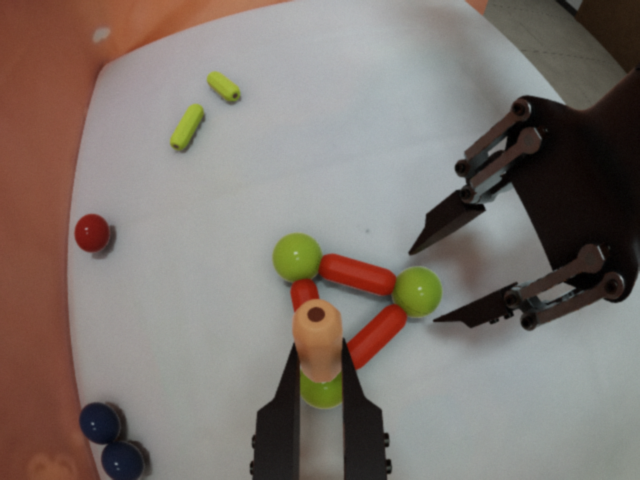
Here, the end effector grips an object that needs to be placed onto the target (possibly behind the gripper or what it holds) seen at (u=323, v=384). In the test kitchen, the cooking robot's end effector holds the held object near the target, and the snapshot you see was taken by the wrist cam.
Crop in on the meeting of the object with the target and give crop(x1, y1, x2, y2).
crop(280, 350, 380, 450)
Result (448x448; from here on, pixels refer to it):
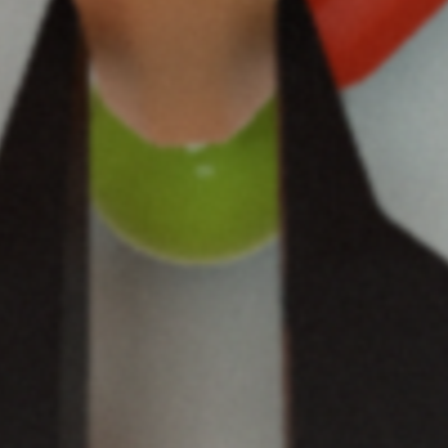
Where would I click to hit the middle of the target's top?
(195, 156)
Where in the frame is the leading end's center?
(197, 163)
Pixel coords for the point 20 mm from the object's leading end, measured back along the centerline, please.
(190, 107)
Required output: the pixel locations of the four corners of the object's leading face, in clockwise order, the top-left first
(77, 168), (192, 56), (317, 155), (203, 276)
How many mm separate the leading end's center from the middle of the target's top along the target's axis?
Unclear from nearly end-on: probably 0 to 11 mm. A side view would settle it.
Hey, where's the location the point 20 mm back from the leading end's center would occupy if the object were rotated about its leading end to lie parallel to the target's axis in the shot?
(193, 182)
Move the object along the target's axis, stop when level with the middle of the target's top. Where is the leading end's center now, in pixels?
(199, 157)
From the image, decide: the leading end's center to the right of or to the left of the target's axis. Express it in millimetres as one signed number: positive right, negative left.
0.4
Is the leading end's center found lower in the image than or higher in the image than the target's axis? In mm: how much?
0.2 mm lower
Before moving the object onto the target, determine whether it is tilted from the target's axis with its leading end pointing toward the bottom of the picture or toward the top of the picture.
down
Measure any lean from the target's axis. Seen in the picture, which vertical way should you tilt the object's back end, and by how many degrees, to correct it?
Down, 24°
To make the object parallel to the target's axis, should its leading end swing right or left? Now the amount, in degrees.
1° left
